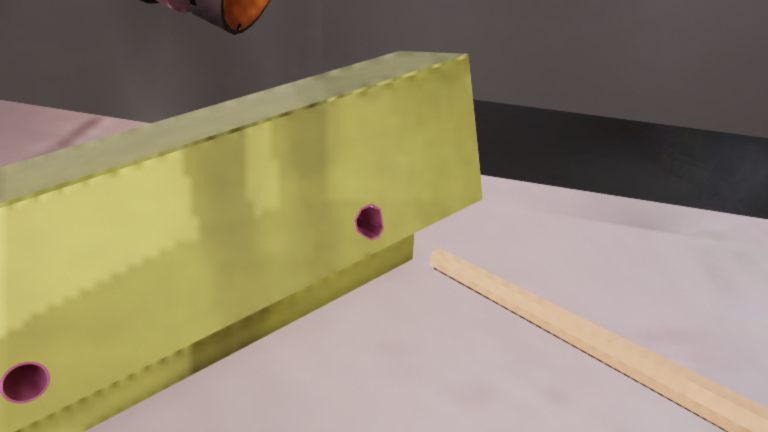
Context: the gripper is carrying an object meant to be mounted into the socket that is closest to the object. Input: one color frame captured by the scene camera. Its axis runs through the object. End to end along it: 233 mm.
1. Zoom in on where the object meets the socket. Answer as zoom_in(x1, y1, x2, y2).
zoom_in(260, 160, 530, 430)
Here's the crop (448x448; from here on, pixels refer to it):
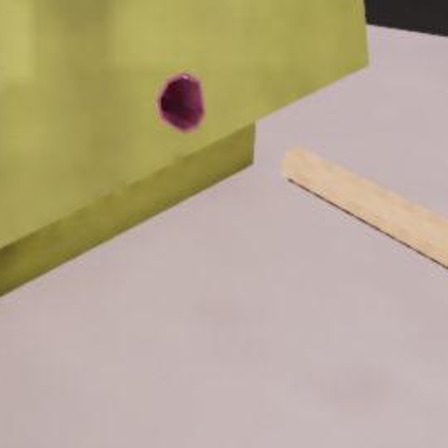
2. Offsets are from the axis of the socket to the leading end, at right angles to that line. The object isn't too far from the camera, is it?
Yes, it is.
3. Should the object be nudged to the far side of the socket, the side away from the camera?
No
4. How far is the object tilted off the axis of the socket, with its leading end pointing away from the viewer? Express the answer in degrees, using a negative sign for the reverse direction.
-2
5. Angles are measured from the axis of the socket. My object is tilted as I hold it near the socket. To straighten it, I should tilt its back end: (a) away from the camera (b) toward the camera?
b
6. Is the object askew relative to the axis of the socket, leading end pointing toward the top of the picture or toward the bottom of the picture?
up
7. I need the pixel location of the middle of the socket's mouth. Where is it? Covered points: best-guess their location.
[181, 105]
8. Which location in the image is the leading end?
[293, 165]
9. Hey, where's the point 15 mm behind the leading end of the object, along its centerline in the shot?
[375, 209]
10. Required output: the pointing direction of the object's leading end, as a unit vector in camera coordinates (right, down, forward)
[-0.60, -0.30, 0.74]
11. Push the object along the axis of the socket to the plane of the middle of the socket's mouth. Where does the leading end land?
[199, 126]
